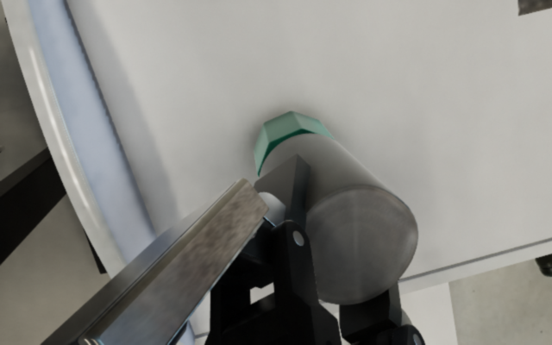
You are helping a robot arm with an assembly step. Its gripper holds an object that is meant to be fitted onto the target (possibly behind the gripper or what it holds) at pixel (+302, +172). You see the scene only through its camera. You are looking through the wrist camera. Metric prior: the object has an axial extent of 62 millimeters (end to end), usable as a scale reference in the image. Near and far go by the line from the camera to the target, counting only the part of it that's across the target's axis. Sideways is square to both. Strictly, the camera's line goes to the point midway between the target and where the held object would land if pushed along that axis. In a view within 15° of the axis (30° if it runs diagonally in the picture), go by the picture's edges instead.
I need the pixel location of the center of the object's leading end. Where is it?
(306, 179)
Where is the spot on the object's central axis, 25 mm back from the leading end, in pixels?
(321, 202)
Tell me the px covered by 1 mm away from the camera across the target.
2.1
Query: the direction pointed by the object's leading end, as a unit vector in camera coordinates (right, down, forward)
[-0.19, -0.35, 0.92]
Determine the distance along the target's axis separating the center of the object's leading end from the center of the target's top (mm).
3
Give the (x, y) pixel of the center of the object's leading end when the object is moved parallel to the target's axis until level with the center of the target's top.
(305, 177)
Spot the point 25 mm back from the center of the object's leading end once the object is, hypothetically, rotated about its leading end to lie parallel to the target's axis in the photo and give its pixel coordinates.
(315, 200)
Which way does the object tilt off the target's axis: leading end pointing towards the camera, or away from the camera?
Towards
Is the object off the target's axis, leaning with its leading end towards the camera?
Yes
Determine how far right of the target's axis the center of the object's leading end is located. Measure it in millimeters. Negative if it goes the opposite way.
0
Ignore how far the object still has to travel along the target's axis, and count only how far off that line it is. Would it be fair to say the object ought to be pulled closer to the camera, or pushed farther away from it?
pulled
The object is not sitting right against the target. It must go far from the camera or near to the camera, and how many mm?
Near to the camera, by 3 mm.
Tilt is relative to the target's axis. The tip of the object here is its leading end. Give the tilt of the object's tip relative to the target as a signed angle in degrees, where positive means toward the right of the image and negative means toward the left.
-5°
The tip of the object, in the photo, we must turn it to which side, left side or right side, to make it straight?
right
